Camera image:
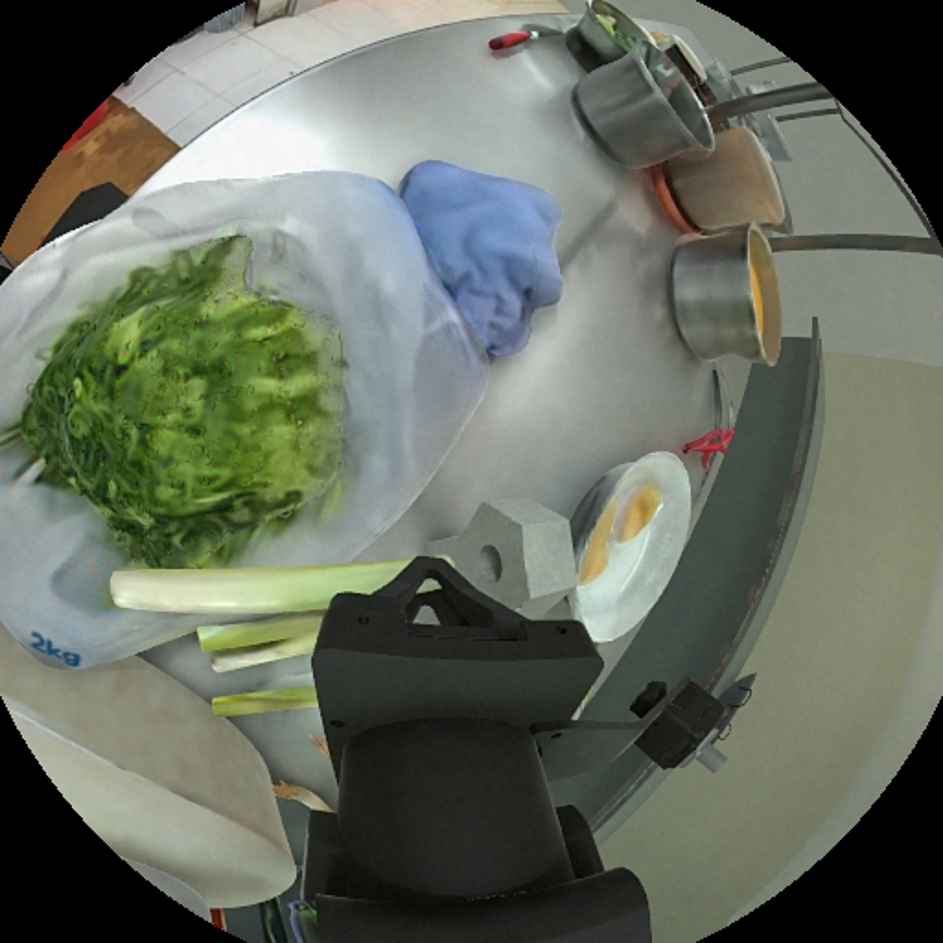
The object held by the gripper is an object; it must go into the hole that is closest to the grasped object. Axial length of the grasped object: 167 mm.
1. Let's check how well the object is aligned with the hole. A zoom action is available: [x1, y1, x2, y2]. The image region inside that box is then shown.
[320, 440, 530, 650]
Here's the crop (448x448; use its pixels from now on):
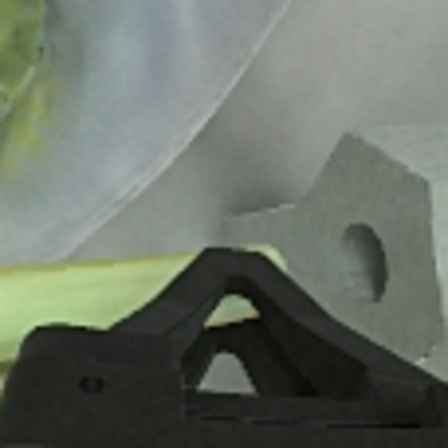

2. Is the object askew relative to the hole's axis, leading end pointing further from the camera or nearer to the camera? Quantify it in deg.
nearer, 1.7 degrees
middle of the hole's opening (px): (361, 264)
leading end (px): (278, 278)
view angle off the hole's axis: 57.2 degrees
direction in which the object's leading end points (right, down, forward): [0.87, 0.00, 0.49]
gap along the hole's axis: 2.3 cm
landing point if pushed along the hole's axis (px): (357, 266)
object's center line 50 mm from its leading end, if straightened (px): (72, 301)
